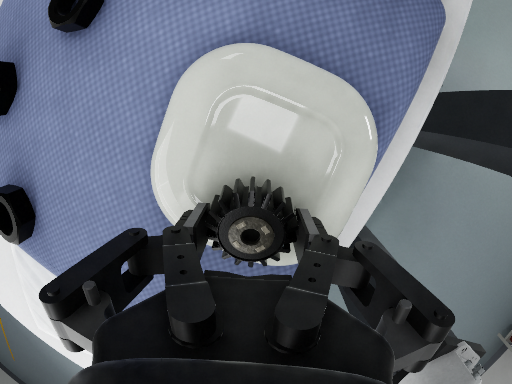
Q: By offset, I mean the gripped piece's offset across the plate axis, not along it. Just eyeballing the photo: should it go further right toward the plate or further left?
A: It should go further right.
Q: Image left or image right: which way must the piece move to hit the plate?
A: Image right
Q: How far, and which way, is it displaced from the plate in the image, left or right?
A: 7.0 mm left
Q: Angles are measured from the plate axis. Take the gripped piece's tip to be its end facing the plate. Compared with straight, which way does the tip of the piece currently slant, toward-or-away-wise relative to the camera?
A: Toward the camera
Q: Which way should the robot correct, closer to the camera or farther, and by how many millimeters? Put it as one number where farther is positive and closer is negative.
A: -28.3 mm
